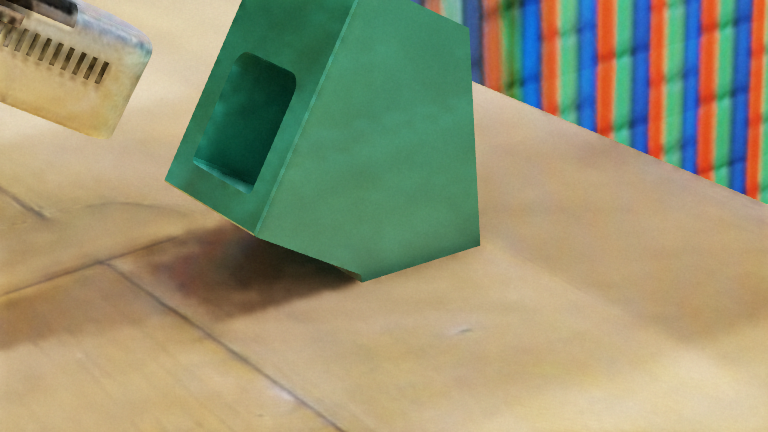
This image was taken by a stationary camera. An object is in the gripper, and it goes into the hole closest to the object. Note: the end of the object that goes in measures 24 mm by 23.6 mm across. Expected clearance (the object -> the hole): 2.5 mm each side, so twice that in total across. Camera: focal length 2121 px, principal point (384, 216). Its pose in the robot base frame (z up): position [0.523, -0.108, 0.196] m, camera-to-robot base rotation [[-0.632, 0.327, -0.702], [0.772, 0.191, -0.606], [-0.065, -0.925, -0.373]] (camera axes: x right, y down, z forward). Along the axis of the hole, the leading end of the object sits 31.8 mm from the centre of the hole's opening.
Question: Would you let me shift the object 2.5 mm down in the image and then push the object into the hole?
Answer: No. That move goes the wrong way. Twist the object 5.4 deg counterclockwise, as seen from its back end. Shift the object 2.5 mm up in the image. Then push it straight in.
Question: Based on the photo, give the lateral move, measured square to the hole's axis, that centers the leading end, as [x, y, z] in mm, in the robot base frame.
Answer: [-1.6, -0.4, 2.1]
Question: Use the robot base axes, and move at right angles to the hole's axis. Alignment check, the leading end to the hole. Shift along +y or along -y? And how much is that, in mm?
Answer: -y, 0.4 mm
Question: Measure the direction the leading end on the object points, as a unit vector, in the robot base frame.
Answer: [-0.80, 0.26, -0.54]
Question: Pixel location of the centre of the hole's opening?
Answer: (245, 120)
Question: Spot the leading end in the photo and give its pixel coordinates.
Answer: (128, 86)
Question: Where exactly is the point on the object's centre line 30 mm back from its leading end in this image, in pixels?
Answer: (12, 39)
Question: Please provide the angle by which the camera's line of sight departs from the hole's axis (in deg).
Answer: 57.6 deg
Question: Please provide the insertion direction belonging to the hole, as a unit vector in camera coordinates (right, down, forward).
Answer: [0.75, 0.29, 0.60]
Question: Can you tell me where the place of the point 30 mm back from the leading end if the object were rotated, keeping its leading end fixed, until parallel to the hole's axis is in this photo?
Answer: (11, 39)
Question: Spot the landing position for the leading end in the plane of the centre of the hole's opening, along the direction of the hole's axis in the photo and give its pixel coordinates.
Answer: (242, 131)
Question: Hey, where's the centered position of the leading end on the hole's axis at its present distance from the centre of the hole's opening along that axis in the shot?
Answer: (131, 74)
